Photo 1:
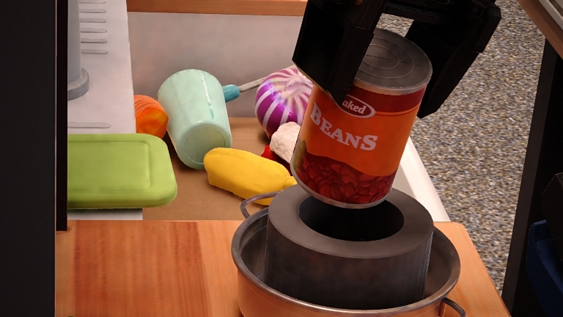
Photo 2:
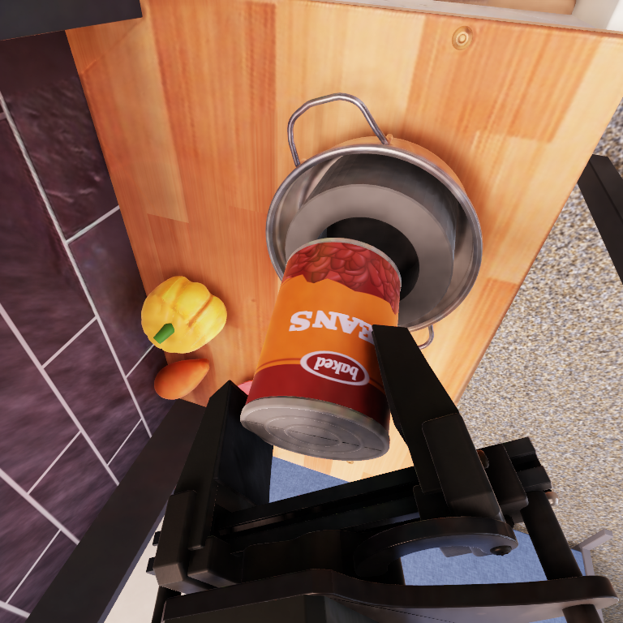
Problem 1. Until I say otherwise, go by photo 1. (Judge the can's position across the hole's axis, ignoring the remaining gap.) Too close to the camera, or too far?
Too far.
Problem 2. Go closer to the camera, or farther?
Closer.
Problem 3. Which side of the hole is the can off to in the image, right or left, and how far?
Left, 6.2 mm
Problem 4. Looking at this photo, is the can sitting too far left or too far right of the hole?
It's sitting too far left.
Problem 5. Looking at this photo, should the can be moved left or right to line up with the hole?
It should be moved right.
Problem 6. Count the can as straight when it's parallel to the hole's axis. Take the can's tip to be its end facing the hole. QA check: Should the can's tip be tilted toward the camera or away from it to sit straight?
The tip should be tilted 11° toward the camera.
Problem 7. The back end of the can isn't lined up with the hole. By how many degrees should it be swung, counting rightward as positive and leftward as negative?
-10°
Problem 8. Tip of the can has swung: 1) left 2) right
1
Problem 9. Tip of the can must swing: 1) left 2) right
2
